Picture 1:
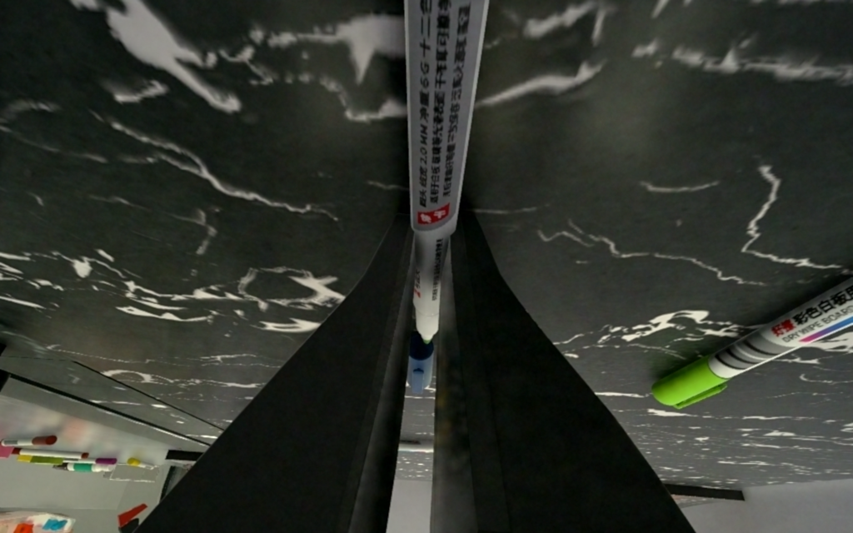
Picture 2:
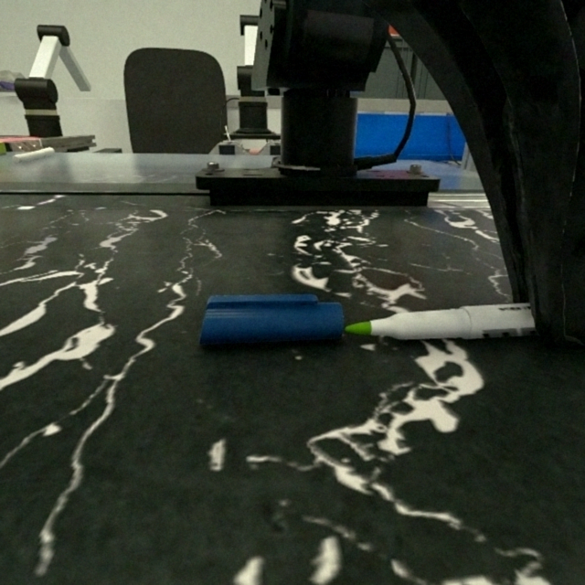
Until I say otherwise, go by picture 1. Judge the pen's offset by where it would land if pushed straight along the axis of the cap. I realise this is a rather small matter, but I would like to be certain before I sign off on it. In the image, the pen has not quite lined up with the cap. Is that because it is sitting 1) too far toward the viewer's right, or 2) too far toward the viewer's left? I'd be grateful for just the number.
1

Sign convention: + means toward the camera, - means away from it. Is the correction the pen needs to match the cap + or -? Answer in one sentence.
The correction is +.

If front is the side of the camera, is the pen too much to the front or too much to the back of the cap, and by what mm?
Too much to the back, 1.8 mm.

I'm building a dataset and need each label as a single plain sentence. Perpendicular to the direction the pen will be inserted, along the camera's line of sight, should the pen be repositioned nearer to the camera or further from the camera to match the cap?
It should be repositioned nearer to the camera.
